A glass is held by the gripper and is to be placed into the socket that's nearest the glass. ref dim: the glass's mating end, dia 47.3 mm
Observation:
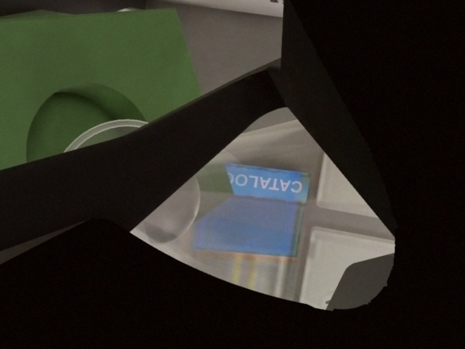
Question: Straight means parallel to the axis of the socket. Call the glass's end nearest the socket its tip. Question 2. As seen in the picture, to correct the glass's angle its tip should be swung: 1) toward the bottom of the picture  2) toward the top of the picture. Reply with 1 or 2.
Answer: 1
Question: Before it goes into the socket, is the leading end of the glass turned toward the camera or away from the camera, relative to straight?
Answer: away
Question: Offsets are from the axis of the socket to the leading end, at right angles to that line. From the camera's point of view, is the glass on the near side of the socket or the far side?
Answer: The far side.
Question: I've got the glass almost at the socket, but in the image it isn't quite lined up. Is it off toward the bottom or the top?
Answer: bottom
